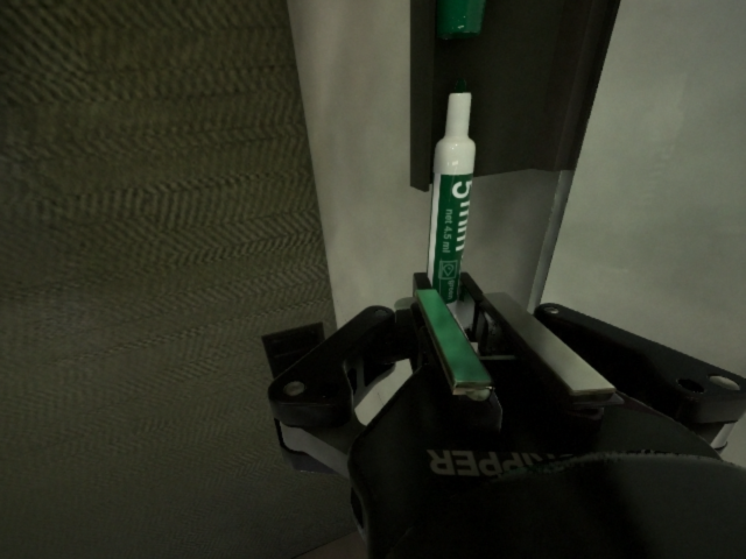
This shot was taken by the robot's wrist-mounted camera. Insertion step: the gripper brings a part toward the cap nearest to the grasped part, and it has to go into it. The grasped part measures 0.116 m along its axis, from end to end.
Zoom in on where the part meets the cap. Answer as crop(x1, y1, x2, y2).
crop(340, 0, 540, 200)
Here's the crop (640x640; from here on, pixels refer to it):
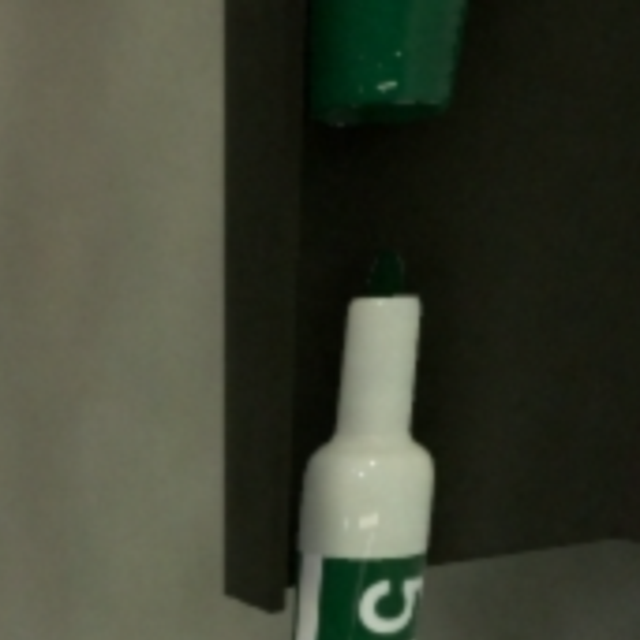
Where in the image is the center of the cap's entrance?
x=378, y=113
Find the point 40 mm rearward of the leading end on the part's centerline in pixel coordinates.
x=357, y=584
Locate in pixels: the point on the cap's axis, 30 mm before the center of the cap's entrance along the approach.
x=351, y=405
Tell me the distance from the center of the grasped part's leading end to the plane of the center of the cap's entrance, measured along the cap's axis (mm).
13.1 mm
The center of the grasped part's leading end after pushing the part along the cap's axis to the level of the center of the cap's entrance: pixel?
x=403, y=116
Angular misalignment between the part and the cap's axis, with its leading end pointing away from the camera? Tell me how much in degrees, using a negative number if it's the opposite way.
1.7
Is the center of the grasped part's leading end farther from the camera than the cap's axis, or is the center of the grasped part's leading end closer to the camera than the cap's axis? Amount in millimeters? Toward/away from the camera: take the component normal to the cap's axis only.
Hard to tell from this view: probably between 1.0 mm farther and 12.0 mm farther. I'd look again from closer, or from another side.
